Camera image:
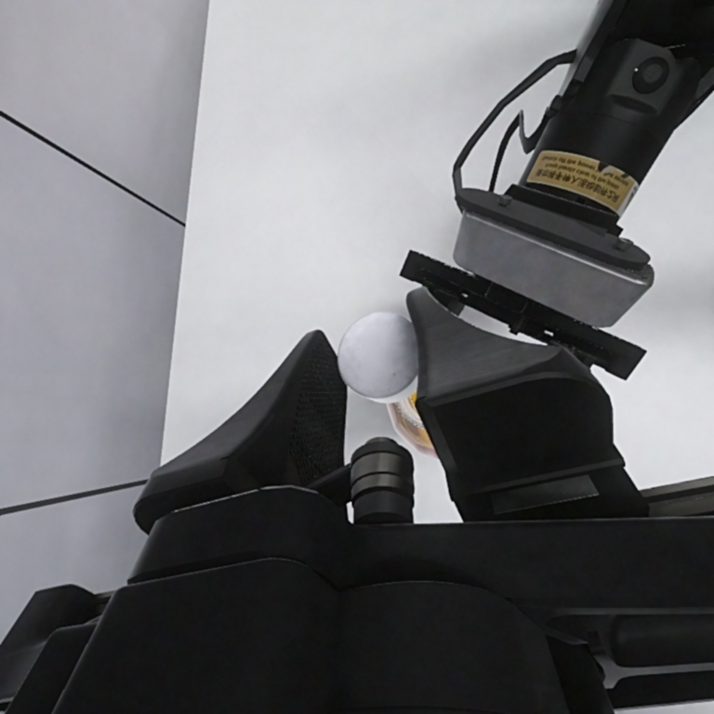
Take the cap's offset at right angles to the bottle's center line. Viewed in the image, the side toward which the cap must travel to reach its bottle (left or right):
Right
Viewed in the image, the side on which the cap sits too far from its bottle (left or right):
Left
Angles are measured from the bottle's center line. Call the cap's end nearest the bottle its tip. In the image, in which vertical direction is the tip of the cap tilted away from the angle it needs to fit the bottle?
Down
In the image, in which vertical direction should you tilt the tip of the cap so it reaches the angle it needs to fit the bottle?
Up
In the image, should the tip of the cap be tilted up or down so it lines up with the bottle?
up
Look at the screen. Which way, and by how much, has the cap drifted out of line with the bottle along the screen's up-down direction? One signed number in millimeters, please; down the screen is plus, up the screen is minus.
-10.7 mm
